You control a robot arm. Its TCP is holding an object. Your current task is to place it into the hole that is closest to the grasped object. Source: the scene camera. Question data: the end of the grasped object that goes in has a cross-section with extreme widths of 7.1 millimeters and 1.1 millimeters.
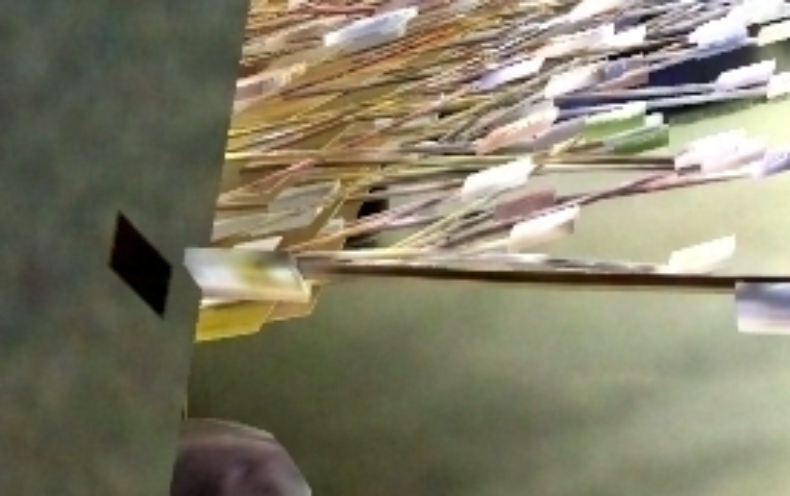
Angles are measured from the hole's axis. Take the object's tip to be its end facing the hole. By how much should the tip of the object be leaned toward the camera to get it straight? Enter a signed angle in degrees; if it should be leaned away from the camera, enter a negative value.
-5°

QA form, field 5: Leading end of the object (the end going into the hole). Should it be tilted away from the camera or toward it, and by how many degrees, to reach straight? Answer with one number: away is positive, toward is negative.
5°

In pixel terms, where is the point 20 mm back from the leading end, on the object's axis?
(529, 286)

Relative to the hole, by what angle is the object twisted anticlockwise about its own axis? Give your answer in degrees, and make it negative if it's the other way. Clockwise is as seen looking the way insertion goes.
2

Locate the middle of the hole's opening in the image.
(141, 266)

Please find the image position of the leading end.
(196, 273)

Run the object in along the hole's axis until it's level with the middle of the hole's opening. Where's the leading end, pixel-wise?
(153, 272)

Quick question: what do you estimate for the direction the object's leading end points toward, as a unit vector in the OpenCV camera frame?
[-1.00, -0.03, 0.05]

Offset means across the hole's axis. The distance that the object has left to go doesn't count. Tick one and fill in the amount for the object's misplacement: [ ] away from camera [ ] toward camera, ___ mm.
Away from camera, 2.0 mm

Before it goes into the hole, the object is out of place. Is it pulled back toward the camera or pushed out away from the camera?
Pushed out

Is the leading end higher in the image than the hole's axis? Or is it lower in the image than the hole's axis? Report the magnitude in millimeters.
0.4 mm lower

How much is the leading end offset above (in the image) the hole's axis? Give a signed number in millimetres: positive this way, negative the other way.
-0.4

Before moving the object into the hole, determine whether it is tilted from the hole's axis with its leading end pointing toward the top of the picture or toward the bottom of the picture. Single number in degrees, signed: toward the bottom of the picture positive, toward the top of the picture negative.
-1
